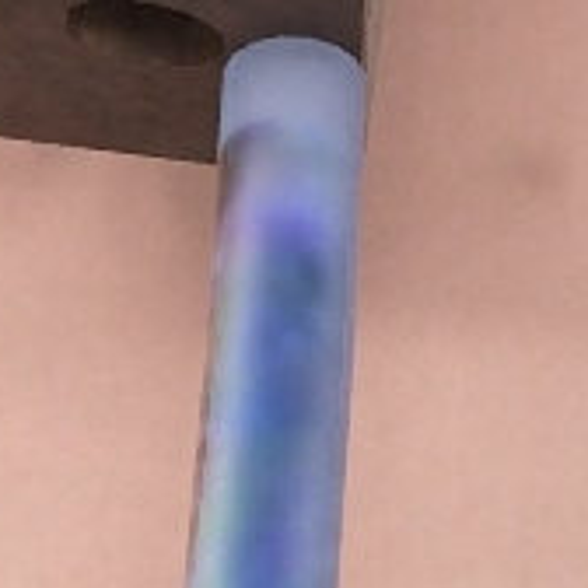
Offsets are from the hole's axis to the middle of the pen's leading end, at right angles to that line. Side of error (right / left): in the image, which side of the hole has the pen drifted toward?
Right
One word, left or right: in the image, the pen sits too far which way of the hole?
right
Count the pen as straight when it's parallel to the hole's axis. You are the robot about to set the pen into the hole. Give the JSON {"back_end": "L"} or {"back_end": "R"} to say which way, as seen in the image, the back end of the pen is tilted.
{"back_end": "R"}
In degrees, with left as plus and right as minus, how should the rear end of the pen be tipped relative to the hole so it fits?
+4°
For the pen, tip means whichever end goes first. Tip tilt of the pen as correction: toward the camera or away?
As correction, the tip should be tilted 14° toward the camera.
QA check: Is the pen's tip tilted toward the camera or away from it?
The tip is tilted 14° away from the camera.
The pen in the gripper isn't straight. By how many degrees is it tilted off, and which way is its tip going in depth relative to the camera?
14°, tip away from the camera
